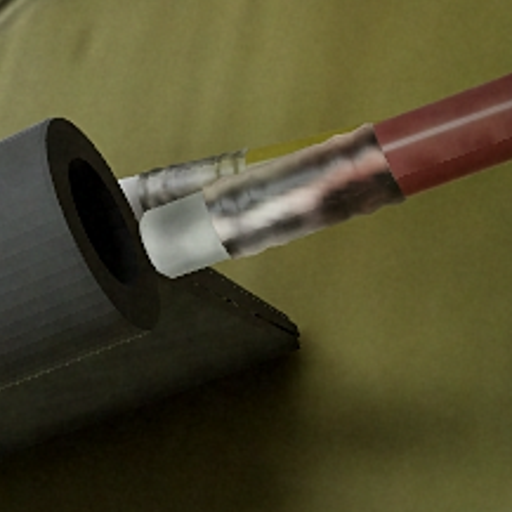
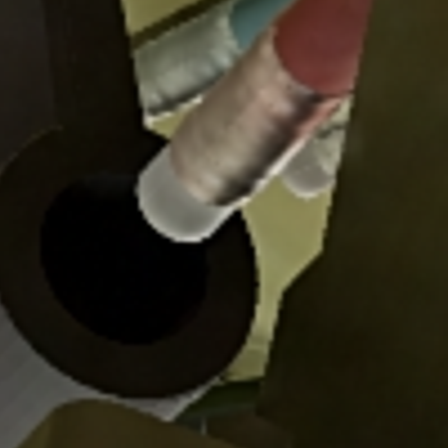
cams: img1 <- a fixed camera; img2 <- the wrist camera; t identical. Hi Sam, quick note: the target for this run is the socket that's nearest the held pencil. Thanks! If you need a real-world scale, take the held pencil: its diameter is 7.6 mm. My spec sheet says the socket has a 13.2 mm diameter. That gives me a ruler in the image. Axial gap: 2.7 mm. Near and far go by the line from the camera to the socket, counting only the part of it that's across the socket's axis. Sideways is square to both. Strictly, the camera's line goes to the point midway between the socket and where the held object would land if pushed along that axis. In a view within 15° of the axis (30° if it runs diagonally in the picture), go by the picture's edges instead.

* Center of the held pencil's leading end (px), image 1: (151, 247)
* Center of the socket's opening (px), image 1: (104, 221)
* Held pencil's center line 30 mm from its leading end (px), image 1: (469, 132)
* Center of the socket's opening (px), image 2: (125, 256)
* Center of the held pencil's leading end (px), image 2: (173, 205)
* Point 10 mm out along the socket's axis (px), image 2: (184, 200)
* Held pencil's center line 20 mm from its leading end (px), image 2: (300, 70)
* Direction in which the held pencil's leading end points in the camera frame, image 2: [-0.49, 0.57, 0.66]
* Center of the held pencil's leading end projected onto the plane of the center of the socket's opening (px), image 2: (158, 220)
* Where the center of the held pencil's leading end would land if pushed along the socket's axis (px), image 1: (126, 257)
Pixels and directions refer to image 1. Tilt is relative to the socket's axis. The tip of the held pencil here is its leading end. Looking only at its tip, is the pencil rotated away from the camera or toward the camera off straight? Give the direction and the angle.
Toward the camera, 3°
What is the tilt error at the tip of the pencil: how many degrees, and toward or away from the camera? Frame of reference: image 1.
3° toward the camera
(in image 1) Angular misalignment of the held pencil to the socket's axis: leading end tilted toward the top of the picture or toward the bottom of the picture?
Up
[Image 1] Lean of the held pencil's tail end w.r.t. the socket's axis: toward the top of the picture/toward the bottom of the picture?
Down
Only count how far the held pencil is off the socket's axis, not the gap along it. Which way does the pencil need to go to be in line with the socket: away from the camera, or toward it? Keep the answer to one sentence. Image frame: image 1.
It needs to go toward the camera.
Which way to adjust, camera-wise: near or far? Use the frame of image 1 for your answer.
Near.
